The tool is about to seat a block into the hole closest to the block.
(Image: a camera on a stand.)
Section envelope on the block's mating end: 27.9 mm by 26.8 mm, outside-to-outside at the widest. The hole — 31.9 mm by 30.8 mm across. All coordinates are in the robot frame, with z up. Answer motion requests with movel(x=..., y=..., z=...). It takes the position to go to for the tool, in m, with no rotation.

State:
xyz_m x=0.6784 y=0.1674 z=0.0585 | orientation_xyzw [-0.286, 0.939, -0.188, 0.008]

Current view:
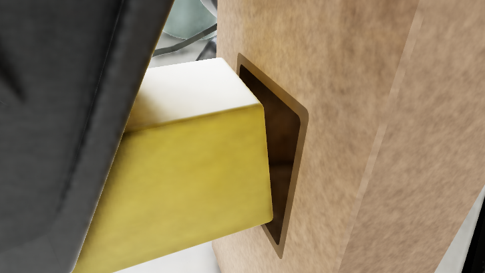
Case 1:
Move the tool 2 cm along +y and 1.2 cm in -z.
movel(x=0.6784, y=0.1874, z=0.0465)
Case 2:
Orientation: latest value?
[-0.286, 0.939, -0.188, 0.008]
